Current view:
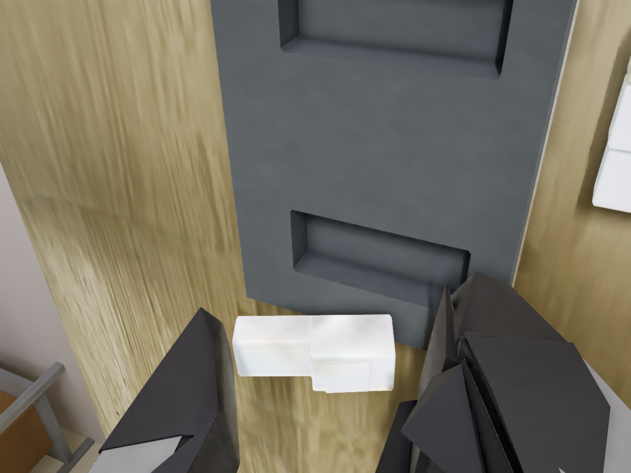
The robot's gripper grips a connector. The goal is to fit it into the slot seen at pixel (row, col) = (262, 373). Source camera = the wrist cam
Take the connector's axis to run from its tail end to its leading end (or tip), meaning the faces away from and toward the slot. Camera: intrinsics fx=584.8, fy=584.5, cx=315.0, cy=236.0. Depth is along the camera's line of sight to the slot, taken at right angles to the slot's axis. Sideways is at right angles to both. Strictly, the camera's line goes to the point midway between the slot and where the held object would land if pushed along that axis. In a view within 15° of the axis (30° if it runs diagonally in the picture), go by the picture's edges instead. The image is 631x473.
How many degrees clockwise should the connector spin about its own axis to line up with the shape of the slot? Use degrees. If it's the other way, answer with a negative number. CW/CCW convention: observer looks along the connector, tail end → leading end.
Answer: 1
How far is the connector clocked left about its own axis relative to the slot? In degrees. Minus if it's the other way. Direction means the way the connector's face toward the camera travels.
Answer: 1
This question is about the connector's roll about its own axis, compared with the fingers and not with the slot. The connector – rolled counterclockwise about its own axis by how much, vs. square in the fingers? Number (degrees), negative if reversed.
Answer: 1
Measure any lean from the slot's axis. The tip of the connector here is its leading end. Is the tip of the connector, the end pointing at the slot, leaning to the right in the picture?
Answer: No
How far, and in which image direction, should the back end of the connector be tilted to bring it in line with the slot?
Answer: 22° to the left
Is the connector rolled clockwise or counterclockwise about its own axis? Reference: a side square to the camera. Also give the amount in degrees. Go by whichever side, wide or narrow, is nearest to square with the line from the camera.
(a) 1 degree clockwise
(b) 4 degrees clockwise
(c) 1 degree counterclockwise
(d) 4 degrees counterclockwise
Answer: d
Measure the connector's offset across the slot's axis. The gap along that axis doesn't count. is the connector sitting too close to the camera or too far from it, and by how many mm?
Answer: too far from the camera, 13.8 mm
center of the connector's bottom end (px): (314, 332)
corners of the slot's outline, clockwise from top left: (289, 209), (471, 251), (460, 316), (293, 270)
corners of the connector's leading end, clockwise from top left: (236, 314), (391, 312), (389, 348), (242, 350)
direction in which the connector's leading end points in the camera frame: [0.03, -0.62, 0.79]
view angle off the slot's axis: 42 degrees
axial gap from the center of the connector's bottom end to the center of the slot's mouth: 7.8 mm
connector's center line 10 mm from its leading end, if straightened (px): (288, 374)
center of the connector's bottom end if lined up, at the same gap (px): (356, 291)
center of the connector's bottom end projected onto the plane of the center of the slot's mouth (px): (332, 303)
